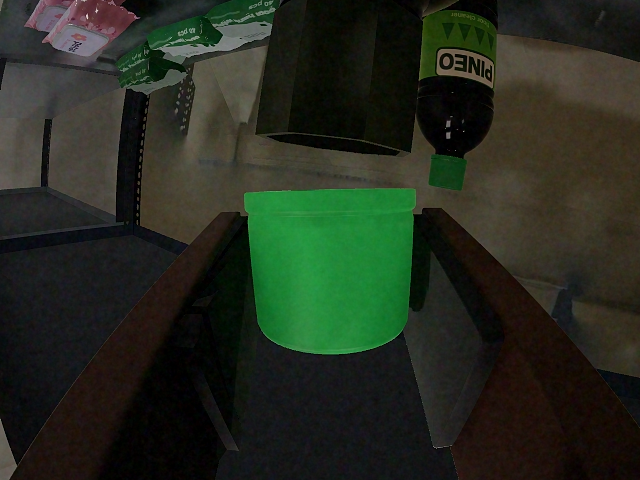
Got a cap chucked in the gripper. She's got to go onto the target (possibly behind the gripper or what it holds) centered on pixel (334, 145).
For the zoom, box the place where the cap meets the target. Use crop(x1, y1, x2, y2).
crop(210, 70, 520, 380)
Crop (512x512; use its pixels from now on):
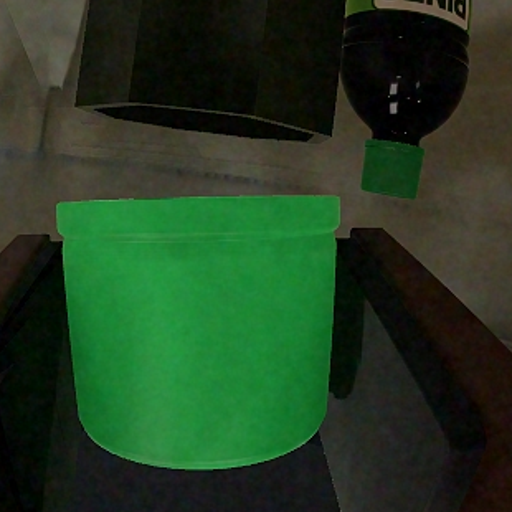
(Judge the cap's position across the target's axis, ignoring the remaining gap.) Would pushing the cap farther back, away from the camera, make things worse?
Yes
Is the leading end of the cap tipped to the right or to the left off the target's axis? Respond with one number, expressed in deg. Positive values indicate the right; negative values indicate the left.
-8.5
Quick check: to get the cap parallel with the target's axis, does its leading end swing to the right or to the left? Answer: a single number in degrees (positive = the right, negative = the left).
8.5
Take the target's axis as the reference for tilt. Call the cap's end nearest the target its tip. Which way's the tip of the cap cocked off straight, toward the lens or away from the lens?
Away
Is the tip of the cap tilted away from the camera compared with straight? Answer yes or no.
yes
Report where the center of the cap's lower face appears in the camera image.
(198, 197)
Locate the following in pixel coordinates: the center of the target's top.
(204, 124)
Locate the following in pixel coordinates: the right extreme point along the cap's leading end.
(335, 195)
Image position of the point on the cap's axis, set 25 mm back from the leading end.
(202, 414)
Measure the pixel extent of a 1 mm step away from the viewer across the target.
0.9
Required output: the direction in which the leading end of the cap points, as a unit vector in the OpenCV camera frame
[-0.03, -0.99, -0.16]
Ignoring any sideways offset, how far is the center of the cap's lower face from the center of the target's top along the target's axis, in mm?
7.3 mm
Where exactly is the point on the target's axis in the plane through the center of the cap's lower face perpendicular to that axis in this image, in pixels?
(195, 199)
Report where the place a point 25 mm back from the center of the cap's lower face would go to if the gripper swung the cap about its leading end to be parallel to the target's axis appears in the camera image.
(171, 408)
